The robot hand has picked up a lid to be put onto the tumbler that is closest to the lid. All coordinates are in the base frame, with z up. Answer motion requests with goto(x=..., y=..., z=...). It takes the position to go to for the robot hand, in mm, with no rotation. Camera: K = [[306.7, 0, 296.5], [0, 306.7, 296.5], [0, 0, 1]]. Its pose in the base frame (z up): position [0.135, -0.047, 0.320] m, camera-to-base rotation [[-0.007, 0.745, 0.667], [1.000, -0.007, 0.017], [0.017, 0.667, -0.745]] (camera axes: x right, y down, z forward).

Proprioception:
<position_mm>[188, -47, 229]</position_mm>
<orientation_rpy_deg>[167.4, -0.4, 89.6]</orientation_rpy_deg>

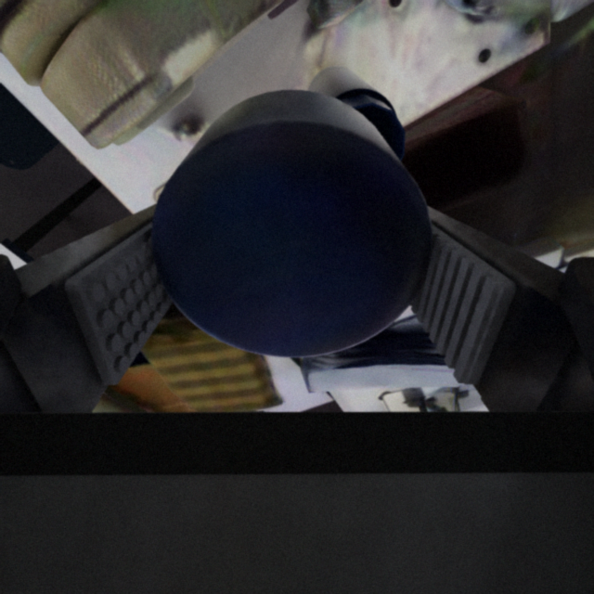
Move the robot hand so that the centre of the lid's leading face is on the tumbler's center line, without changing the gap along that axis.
goto(x=210, y=3, z=229)

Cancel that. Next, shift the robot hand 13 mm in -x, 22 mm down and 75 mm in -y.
goto(x=175, y=-122, z=207)
